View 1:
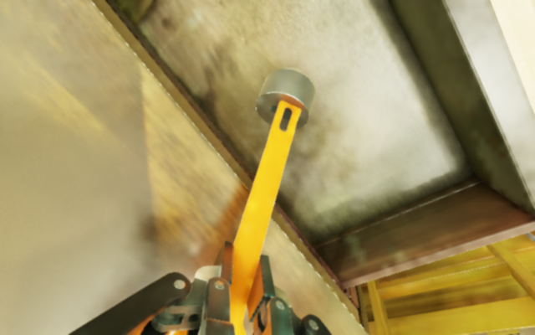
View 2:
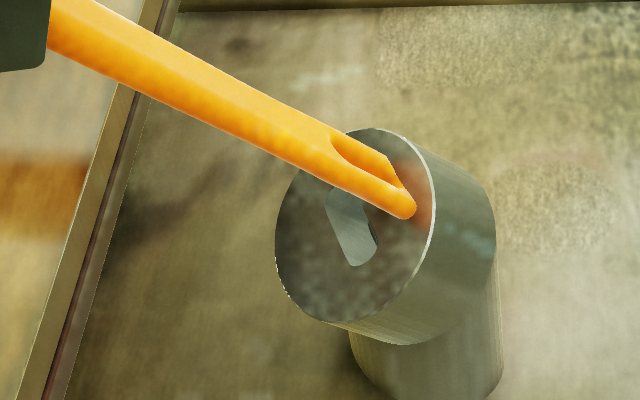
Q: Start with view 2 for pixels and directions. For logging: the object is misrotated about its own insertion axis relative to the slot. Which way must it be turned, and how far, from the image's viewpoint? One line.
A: clockwise 6 degrees
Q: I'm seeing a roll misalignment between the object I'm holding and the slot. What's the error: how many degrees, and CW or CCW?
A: 6° CCW
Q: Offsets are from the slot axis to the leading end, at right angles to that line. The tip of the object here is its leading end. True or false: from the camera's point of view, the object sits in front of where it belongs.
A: True
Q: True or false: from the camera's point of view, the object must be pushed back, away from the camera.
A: True
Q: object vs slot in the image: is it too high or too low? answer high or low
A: high
